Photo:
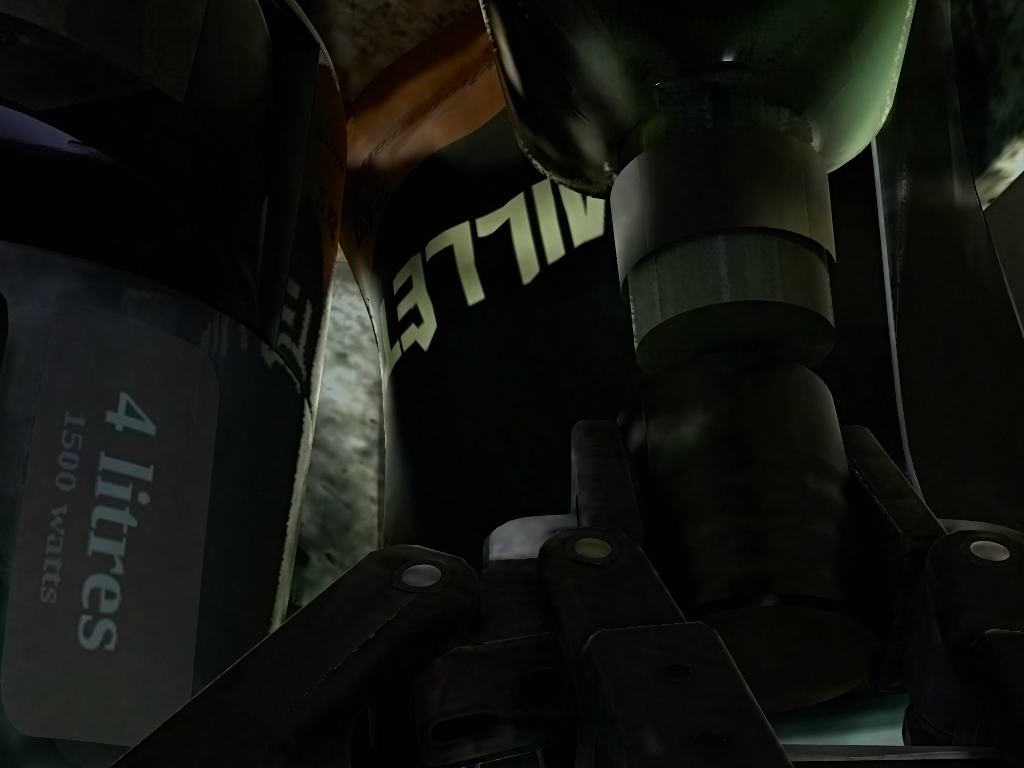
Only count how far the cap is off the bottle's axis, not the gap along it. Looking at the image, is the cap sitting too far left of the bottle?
Yes
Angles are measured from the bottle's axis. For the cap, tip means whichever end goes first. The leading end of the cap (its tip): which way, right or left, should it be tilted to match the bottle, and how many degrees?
Right, 2°
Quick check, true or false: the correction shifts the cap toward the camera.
True
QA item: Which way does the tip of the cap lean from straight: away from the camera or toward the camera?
The tip leans 14° away from the camera.
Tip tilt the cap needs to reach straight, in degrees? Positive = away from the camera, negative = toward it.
-14°
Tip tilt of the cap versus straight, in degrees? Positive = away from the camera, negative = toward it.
+14°
